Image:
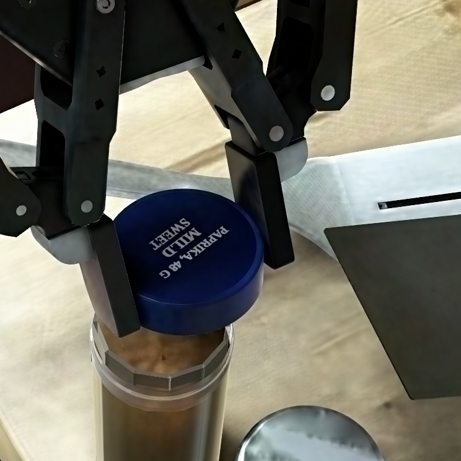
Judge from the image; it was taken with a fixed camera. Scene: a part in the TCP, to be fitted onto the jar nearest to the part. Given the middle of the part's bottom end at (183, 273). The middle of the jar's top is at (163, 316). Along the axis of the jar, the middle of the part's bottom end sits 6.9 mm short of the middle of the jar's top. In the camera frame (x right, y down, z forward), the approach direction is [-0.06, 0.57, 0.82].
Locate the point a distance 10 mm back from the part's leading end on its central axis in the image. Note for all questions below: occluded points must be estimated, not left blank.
(184, 251)
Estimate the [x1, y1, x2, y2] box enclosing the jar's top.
[93, 257, 231, 377]
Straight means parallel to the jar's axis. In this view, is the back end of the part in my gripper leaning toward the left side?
Yes
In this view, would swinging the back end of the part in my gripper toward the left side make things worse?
Yes
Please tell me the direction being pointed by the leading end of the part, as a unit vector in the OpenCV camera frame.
[-0.02, 0.70, 0.72]
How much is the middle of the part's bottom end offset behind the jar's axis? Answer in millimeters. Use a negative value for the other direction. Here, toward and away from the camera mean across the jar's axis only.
11.4
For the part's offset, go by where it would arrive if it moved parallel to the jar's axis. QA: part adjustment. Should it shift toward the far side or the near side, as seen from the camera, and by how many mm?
Near side, 11.4 mm
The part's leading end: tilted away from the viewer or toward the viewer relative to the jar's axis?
Toward
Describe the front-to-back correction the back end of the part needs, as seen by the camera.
Leaning toward the camera
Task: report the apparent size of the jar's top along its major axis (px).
138
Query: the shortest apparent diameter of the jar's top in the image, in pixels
119
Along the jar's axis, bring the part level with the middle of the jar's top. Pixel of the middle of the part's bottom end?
(183, 285)
